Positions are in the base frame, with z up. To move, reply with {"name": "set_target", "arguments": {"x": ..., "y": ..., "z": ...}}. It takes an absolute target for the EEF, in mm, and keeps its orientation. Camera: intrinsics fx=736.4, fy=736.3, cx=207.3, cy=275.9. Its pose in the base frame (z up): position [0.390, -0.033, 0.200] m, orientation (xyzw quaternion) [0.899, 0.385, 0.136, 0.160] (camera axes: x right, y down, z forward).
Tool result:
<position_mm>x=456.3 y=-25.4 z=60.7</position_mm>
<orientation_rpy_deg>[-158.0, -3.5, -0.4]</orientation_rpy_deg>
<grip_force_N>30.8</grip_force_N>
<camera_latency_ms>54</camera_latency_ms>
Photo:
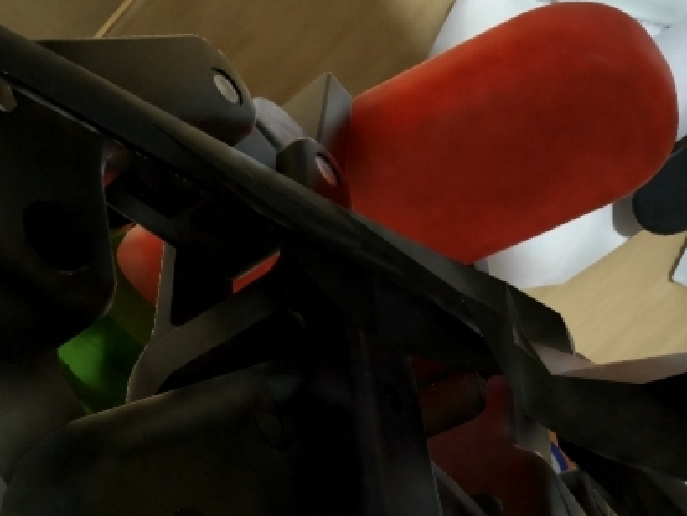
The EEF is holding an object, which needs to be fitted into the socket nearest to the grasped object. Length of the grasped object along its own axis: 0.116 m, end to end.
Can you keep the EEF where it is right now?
{"name": "set_target", "arguments": {"x": 456.3, "y": -25.4, "z": 60.7}}
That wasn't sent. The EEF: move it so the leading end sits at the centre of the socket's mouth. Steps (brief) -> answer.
Now at x=456.3 y=-25.4 z=60.7
Move by x=-2.5 y=-18.0 z=24.9
x: 456.3 - 2.5 = 453.8
y: -25.4 - 18.0 = -43.4
z: 60.7 + 24.9 = 85.6
So: {"name": "set_target", "arguments": {"x": 453.8, "y": -43.4, "z": 85.6}}
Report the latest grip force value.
30.8 N
